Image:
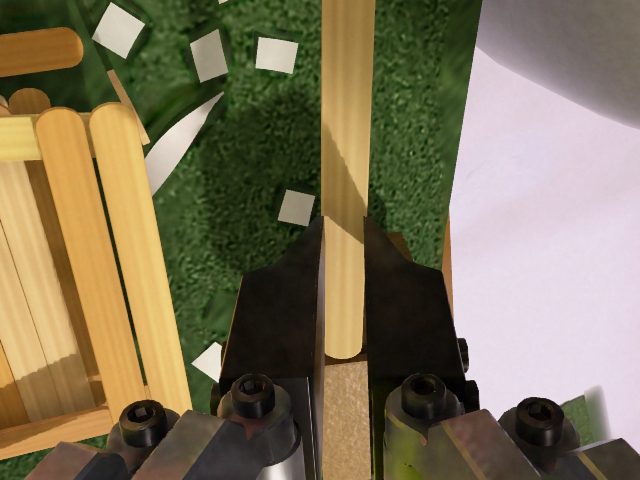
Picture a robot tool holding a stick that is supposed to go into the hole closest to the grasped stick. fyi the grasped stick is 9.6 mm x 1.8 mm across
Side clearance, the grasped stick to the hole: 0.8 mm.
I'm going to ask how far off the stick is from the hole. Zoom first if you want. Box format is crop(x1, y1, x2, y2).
crop(240, 200, 460, 420)
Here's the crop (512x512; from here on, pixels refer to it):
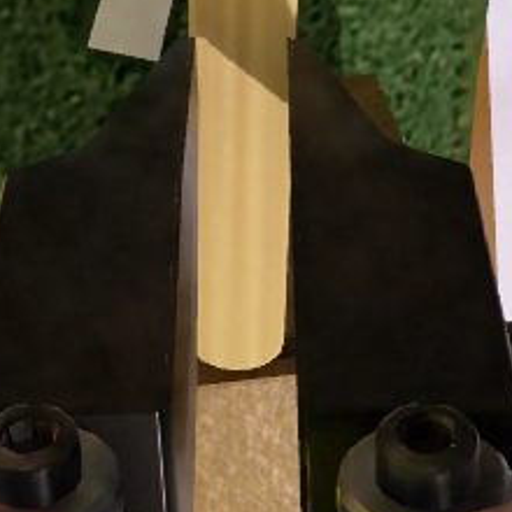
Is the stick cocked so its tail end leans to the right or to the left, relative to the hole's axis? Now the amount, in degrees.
4° right
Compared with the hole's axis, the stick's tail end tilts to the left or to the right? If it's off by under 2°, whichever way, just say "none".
Right
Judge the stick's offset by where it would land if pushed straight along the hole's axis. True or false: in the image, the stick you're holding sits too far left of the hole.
True
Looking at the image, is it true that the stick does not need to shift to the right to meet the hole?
No
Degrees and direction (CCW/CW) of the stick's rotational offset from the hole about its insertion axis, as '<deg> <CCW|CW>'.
9 CW
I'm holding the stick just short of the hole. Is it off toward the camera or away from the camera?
It's off toward the camera.
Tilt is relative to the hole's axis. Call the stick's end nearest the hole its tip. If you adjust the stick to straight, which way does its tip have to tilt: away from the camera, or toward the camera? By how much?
Toward the camera, 2 degrees
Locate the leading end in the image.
(235, 365)
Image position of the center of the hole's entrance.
(260, 351)
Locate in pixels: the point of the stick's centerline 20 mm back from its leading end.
(238, 200)
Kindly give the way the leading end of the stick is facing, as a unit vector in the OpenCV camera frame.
[0.00, 0.87, 0.49]
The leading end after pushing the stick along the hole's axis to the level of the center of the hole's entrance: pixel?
(236, 380)
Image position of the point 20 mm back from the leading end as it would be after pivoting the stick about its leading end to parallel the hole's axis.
(222, 197)
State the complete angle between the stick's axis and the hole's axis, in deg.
5
